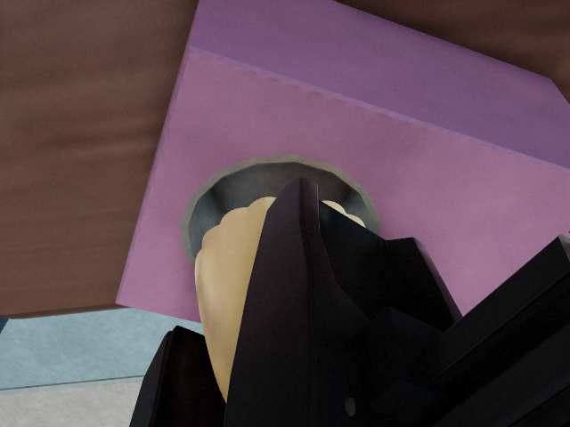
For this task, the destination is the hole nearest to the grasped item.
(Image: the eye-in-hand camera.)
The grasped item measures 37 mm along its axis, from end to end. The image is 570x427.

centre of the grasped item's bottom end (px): (285, 261)
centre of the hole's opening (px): (281, 239)
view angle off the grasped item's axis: 45°
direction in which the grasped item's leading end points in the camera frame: [-0.08, -0.65, 0.75]
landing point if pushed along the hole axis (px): (285, 251)
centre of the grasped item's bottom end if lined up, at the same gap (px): (281, 249)

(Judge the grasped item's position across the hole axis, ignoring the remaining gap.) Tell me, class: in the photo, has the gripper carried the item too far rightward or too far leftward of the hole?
It has carried it too far rightward.

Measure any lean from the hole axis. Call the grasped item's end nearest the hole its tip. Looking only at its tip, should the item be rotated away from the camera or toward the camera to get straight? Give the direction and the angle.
Away from the camera, 3°

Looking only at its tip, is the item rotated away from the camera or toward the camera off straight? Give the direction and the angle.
Toward the camera, 3°

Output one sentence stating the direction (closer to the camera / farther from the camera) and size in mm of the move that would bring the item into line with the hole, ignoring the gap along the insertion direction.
Move it 3 mm closer to the camera.

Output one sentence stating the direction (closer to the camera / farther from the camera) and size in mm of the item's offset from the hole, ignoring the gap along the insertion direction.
The item is 3 mm farther from the camera.
